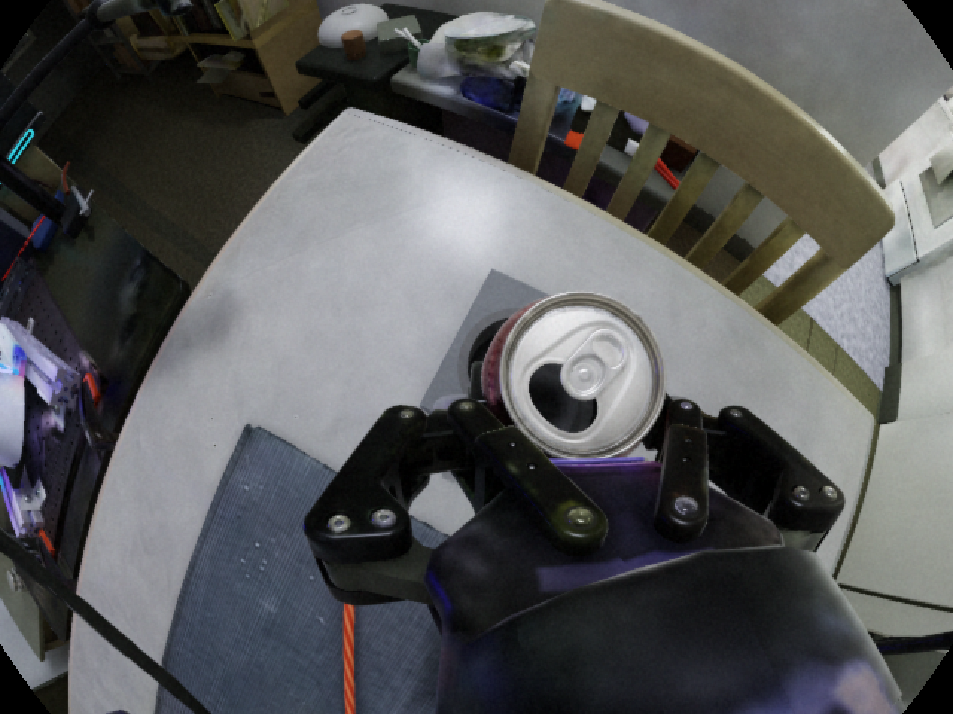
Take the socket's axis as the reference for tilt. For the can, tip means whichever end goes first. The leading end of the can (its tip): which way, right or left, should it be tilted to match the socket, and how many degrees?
Left, 4°
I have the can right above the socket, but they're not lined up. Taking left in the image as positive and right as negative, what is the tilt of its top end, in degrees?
4°
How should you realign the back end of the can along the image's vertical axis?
Tilt it up
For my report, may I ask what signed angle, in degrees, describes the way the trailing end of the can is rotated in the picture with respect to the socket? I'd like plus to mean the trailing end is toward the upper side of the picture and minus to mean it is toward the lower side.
-2°
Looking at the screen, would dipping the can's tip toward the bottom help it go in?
Yes
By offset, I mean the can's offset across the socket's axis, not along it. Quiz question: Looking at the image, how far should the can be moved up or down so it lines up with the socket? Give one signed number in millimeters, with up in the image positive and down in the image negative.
+25 mm
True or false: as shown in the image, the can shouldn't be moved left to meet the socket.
False
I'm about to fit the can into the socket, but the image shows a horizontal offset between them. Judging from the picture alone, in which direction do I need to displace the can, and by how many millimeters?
Left, 11 mm.
